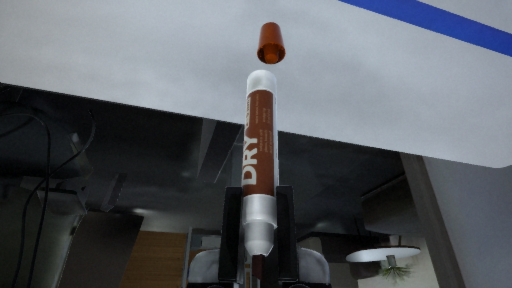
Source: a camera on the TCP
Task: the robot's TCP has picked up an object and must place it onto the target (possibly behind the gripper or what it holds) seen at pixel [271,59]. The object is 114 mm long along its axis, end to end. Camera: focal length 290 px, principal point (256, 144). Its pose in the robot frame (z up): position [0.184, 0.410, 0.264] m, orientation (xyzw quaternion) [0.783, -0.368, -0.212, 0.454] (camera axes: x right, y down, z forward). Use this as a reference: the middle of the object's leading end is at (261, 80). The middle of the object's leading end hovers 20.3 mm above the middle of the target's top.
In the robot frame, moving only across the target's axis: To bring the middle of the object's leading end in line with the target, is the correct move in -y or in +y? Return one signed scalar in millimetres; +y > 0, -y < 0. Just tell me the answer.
-6.6

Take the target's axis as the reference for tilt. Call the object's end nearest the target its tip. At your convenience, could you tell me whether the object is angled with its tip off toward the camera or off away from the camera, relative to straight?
Away

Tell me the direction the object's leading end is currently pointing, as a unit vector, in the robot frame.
[-0.07, -0.09, -0.99]

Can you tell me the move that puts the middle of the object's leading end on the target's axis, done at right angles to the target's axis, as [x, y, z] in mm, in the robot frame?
[2.5, -6.6, 0.0]

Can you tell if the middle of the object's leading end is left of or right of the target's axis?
left

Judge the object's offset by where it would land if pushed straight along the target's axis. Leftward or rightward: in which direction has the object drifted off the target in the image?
Leftward

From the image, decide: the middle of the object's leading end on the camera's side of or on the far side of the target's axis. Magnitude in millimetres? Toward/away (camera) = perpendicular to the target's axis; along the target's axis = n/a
2.7 mm to the camera's side

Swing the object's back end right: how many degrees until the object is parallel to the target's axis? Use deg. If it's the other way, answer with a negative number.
1

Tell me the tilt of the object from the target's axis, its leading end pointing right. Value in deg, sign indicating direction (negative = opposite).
1
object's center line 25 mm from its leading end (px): (261, 110)
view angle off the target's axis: 44°
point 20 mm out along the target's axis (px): (272, 82)
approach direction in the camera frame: [0.00, -0.87, 0.50]
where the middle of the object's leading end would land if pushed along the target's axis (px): (261, 56)
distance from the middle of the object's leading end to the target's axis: 7.1 mm
